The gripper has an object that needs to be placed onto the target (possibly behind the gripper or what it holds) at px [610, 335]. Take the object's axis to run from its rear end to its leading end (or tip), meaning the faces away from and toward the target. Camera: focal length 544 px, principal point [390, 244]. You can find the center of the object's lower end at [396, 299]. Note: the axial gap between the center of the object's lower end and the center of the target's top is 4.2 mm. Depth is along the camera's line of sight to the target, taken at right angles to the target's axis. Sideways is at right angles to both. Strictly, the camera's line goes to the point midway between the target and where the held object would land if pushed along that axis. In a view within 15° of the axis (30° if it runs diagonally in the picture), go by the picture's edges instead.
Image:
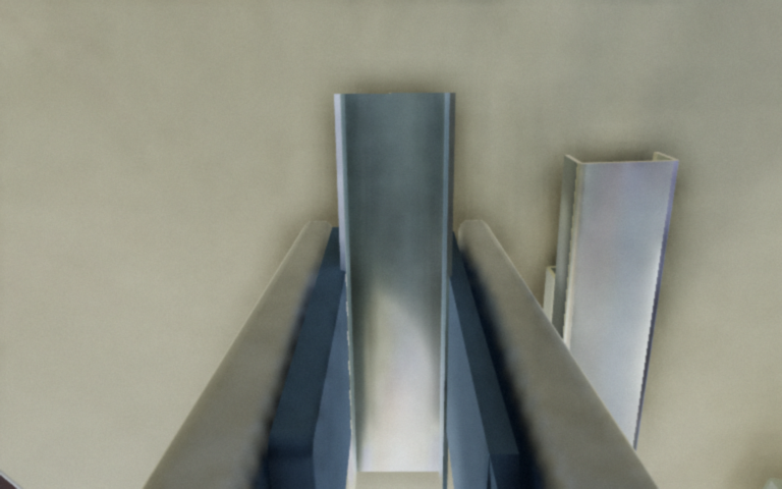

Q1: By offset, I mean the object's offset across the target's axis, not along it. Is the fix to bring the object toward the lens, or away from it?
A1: Away from the lens, 19.2 mm.
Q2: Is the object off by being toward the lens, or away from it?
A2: Toward the lens, 19.2 mm.
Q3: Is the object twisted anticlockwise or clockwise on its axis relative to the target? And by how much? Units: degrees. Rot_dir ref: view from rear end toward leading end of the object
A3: Clockwise, 1°
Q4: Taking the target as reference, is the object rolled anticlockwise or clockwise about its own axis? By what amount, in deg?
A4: Clockwise, 1°
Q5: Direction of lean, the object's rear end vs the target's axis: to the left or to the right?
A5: Right
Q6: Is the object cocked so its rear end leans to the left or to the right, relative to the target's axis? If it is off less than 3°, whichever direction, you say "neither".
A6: neither
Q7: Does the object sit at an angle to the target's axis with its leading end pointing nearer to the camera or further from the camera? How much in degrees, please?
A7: Further, 4°
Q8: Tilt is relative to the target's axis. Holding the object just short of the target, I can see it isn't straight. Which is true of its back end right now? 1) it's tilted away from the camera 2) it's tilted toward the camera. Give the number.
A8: 2
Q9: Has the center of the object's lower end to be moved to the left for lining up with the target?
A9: No
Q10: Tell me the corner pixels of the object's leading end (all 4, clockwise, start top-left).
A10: [339, 93], [449, 92], [442, 468], [352, 468]
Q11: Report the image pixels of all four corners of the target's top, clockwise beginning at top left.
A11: [577, 162], [683, 158], [636, 475], [551, 477]
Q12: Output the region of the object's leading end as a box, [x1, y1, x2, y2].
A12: [339, 92, 449, 468]
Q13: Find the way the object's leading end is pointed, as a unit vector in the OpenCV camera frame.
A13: [0.00, -0.27, 0.96]
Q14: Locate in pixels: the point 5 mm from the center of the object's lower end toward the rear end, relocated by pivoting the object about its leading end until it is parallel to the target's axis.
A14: [396, 317]
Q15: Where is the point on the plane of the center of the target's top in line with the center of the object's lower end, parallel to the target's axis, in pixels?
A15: [396, 286]
